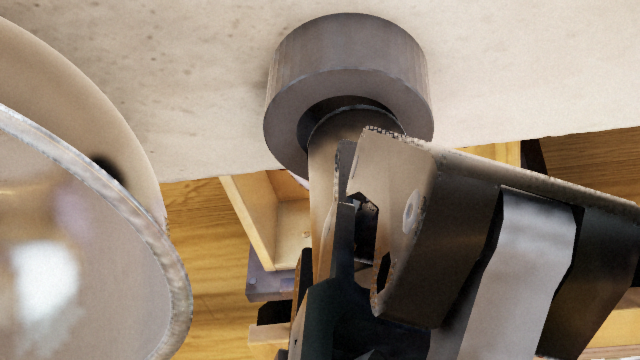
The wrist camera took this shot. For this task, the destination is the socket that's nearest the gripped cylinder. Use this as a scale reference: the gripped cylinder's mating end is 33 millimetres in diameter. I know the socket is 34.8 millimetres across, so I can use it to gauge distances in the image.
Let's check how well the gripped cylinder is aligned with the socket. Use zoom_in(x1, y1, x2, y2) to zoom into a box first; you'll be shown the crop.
zoom_in(250, 0, 480, 230)
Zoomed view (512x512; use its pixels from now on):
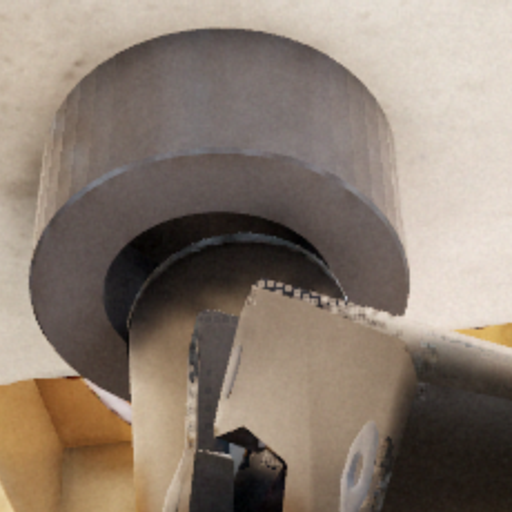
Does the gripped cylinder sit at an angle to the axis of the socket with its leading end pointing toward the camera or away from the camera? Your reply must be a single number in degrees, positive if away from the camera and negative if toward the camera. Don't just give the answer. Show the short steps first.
If it were straight, the gripped cylinder would be seen about 46° from end-on
It's seen about 29° from end-on
Its rear end leans 46 - 29 = 17° toward the camera, so its leading end points away from the camera
=> 17
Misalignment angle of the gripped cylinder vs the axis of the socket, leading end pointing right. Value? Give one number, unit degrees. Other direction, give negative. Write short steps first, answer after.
Leading end at x=238, y=334
10 mm back along its center line: x=244, y=368
If it were straight, that would be at x=238, y=384
The difference has a component of 5.8 px right
At about 7.05 px/mm, that's 5.8 / 7.05 = 0.8 mm
Its rear end leans asin(0.8 / 10) = 5° that way, so its leading end points left
=> -5
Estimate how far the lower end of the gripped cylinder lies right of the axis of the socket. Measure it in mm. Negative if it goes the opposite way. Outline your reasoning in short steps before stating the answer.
Leading end at x=238, y=334, socket at x=218, y=297
Gap along the axis ≈ 7.1 mm
Pushed straight in, it lands at x=238, y=299
Its miss has a component of 19.8 px right
Scale that way ≈ 6.68 px/mm
Offset = 19.8 / 6.68 = 3.0 mm
=> 3.0
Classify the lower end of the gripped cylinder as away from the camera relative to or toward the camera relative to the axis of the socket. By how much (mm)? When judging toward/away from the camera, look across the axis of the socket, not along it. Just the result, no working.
Away, 0.4 mm
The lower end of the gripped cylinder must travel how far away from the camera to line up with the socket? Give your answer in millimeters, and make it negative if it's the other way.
-0.4
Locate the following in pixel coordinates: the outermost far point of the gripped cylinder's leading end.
x=240, y=428
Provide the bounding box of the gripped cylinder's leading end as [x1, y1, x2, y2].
[126, 233, 350, 427]
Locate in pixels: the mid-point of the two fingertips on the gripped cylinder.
x=228, y=468
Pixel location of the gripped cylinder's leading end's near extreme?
x=235, y=231
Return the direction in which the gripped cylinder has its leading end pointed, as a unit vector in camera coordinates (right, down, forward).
[-0.04, -0.52, 0.85]
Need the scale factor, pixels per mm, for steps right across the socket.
6.7
